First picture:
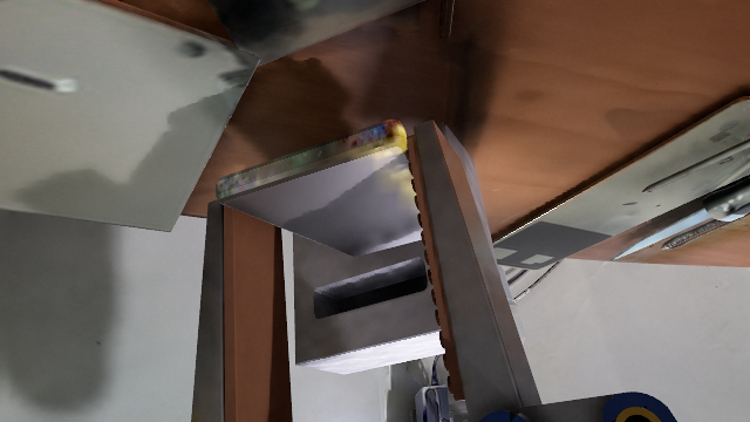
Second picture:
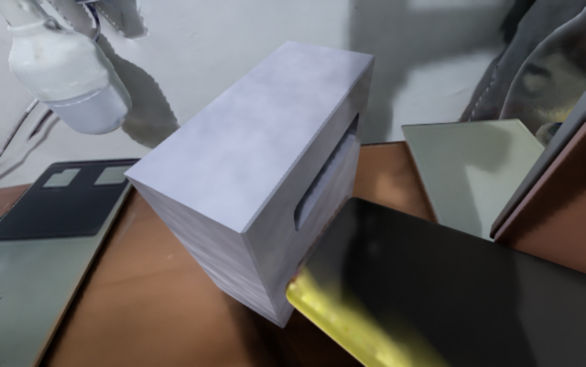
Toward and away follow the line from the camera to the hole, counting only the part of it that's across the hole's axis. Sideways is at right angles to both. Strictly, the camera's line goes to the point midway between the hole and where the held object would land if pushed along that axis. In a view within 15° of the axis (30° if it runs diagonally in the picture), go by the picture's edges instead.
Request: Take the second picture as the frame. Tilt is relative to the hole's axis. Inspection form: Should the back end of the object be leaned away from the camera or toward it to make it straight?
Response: The back end should be leaned 9° away from the camera.

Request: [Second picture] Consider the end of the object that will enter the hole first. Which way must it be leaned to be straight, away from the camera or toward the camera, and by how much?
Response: Toward the camera, 9°

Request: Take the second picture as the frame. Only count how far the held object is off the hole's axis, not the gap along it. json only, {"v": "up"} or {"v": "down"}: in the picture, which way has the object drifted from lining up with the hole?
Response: {"v": "down"}
